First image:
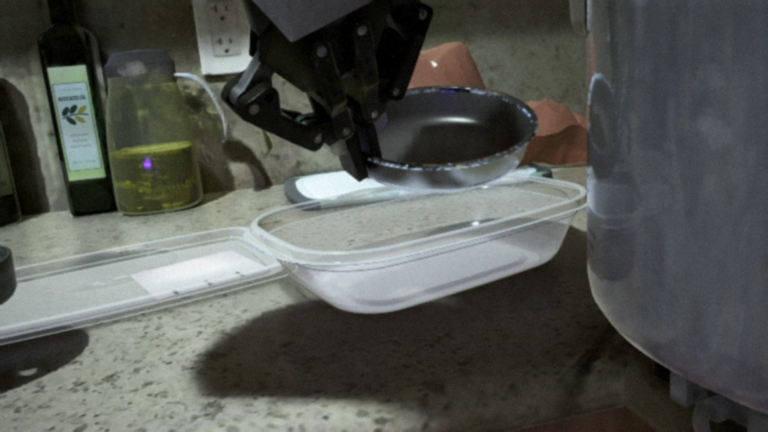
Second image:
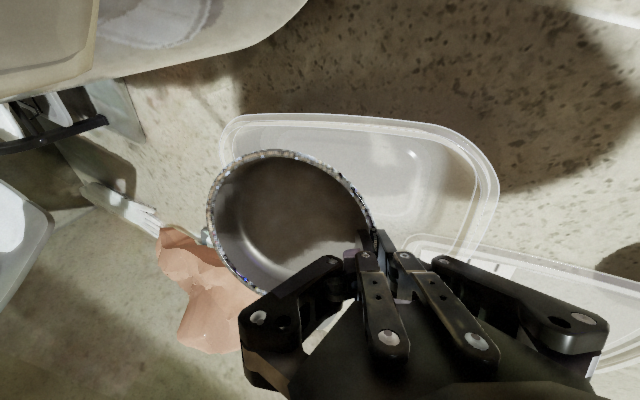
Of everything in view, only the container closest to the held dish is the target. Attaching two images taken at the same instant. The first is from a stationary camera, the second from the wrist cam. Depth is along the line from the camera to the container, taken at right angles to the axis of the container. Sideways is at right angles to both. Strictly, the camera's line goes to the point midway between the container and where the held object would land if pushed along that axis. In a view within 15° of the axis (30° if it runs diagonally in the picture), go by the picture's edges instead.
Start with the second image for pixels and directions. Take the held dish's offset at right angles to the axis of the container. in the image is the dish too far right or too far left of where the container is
too far left

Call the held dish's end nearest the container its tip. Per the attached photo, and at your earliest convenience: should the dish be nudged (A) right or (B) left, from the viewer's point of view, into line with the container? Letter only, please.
A

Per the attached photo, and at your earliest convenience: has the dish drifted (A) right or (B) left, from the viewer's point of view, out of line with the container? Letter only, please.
B

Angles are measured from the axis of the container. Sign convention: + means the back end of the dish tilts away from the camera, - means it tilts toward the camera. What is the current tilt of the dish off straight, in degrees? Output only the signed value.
-19

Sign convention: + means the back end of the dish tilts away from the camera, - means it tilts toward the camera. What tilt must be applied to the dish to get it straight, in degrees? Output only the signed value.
+19

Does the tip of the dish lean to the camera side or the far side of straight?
It leans to the far side, by 19°.
